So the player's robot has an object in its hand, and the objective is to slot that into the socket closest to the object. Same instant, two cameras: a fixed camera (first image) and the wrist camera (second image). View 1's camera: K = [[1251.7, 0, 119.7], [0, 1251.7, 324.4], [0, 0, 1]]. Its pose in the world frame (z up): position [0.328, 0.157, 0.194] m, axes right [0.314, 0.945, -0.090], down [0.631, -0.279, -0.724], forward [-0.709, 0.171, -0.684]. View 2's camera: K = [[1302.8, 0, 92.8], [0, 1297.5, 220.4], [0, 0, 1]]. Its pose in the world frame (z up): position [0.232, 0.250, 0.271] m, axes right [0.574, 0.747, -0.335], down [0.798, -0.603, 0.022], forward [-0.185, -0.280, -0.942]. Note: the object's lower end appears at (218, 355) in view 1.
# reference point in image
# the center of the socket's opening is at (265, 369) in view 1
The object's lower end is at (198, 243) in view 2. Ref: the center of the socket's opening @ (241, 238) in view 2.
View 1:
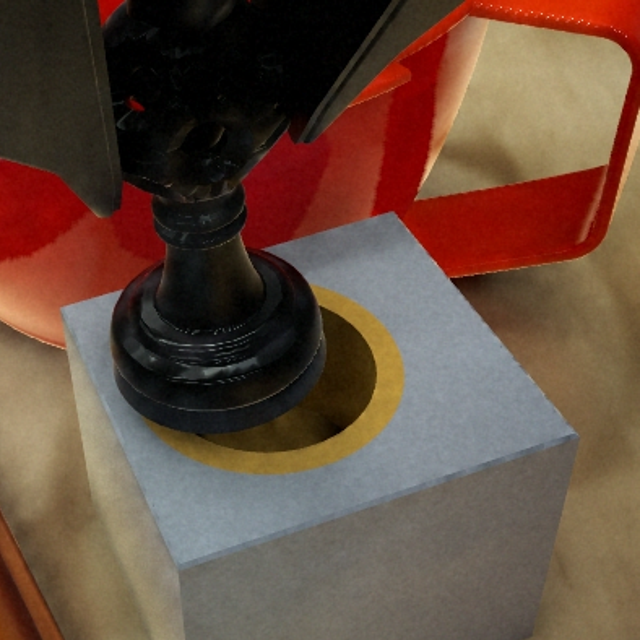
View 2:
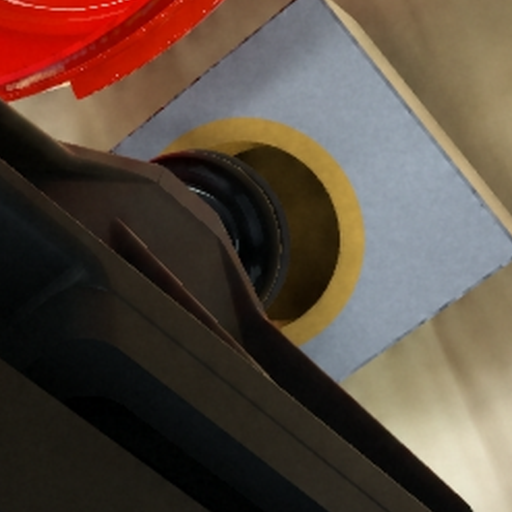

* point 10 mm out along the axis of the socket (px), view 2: (227, 240)

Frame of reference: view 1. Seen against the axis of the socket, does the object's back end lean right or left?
left

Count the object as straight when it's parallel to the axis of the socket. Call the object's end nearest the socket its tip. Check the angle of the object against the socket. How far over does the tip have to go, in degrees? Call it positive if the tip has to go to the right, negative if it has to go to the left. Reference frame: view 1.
-4°

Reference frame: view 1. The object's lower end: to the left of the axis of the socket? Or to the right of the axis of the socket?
left

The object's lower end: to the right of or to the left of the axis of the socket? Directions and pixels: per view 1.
left

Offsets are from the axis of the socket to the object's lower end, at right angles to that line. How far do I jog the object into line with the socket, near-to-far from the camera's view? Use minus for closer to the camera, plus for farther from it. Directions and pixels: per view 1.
-1.0 mm

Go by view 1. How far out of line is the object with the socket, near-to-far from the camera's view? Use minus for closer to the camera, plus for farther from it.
+1.0 mm
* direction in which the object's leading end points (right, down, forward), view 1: [0.16, 0.72, 0.68]
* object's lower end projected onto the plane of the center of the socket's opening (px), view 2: (202, 243)
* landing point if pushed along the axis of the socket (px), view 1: (219, 365)
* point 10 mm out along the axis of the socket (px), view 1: (264, 319)
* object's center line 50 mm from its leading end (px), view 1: (174, 61)
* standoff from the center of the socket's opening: 2.1 mm

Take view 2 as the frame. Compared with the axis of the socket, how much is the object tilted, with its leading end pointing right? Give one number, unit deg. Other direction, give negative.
4
